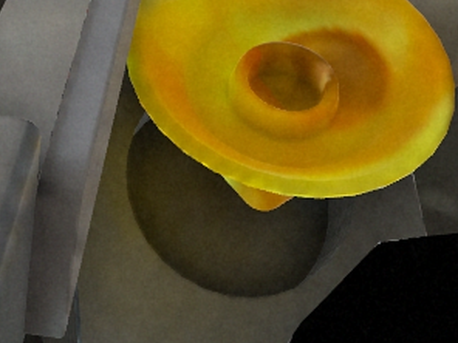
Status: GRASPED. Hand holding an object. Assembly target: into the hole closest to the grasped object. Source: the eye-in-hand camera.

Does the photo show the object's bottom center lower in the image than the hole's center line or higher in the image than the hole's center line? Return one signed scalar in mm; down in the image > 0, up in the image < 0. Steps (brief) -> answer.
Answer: Bottom at (266, 148), hole at (244, 176)
Gap along the axis ≈ 4.7 mm
Pushed straight in, it lands at (255, 160)
Its miss has a component of 16.9 px up in the image
Scale that way ≈ 7.64 px/mm
Offset = 16.9 / 7.64 = 2.2 mm
Answer: -2.2
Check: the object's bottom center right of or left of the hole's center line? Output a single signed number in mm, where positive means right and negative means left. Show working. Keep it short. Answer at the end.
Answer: Bottom at (266, 148), hole at (244, 176)
Gap along the axis ≈ 4.7 mm
Pushed straight in, it lands at (255, 160)
Its miss has a component of 10.0 px right
Scale that way ≈ 7.74 px/mm
Offset = 10.0 / 7.74 = 1.3 mm
Answer: 1.3
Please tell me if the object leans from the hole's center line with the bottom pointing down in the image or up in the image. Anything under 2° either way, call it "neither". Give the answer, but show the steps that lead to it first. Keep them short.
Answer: Bottom at (266, 148)
10 mm back along its center line: (282, 95)
If it were straight, that would be at (291, 119)
The difference has a component of 25.1 px up in the image
At about 8.09 px/mm, that's 25.1 / 8.09 = 3.1 mm
Its top leans asin(3.1 / 10) = 18° that way, so its bottom points down in the image
Answer: down
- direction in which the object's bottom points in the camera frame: [-0.22, 0.71, 0.67]
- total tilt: 19°
